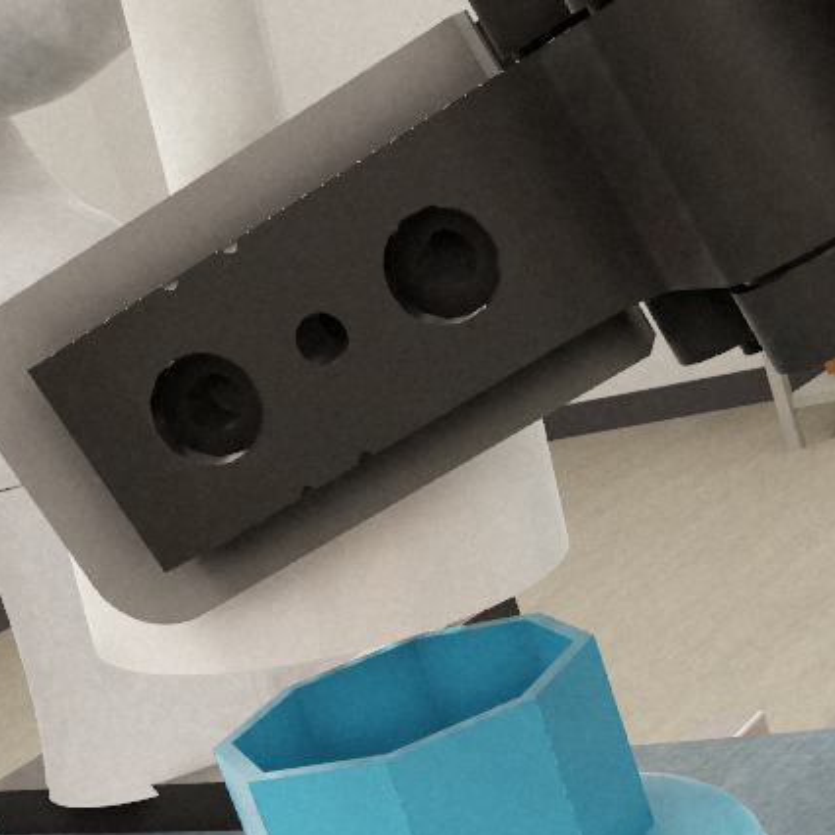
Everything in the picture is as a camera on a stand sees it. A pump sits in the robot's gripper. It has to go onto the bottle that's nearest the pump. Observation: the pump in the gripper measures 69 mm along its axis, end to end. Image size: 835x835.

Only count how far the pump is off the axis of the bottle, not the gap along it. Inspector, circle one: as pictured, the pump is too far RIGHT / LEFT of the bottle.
Left
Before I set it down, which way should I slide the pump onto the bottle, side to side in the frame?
Right
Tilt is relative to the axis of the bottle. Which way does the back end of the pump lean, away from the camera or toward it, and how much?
Toward the camera, 2 degrees.
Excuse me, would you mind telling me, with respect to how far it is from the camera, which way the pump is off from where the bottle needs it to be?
Too far from the camera
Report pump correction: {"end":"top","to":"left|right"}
{"end":"top","to":"left"}
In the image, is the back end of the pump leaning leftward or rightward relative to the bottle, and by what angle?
Rightward, 6°
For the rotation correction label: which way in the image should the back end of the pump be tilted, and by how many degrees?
Left, 6°
